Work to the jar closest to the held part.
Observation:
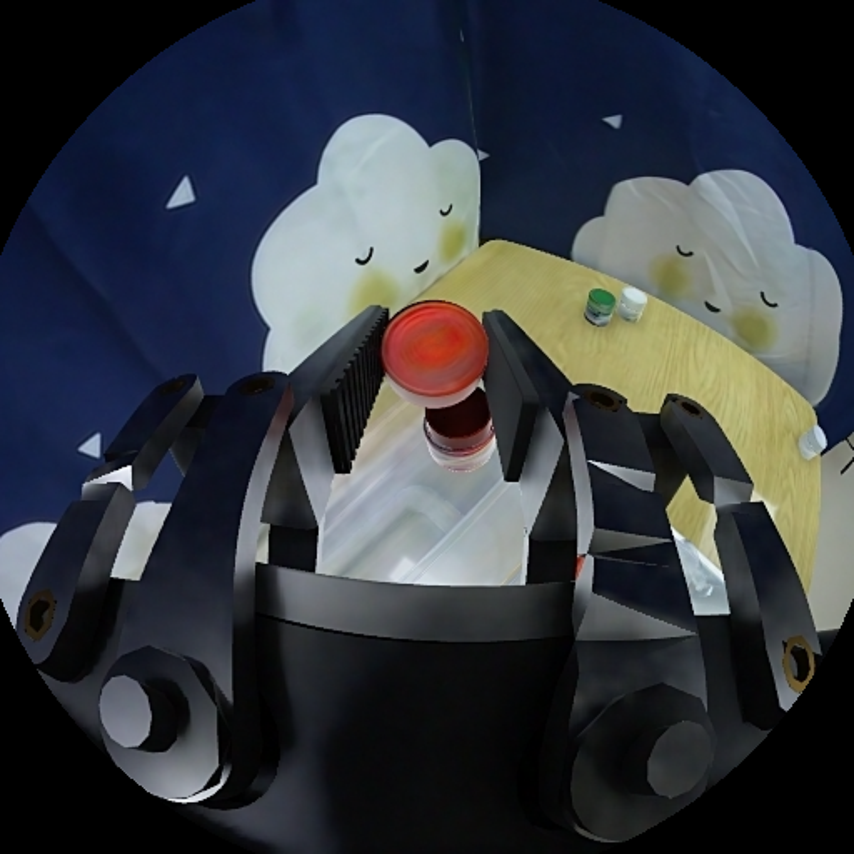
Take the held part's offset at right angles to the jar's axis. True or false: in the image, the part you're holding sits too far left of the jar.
True
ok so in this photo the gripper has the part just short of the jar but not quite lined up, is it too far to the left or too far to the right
too far to the left
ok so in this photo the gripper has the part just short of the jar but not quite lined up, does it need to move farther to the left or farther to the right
farther to the right
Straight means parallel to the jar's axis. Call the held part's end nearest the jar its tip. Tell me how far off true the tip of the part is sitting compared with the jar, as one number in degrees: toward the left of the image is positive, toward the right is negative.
5°
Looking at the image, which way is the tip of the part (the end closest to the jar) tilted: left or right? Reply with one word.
left
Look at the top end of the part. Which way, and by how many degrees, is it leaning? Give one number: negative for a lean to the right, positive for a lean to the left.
-5°
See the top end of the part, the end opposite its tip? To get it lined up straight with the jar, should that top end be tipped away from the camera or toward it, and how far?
Away from the camera, 18 degrees.
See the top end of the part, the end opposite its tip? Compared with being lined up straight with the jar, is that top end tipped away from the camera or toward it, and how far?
Toward the camera, 18 degrees.
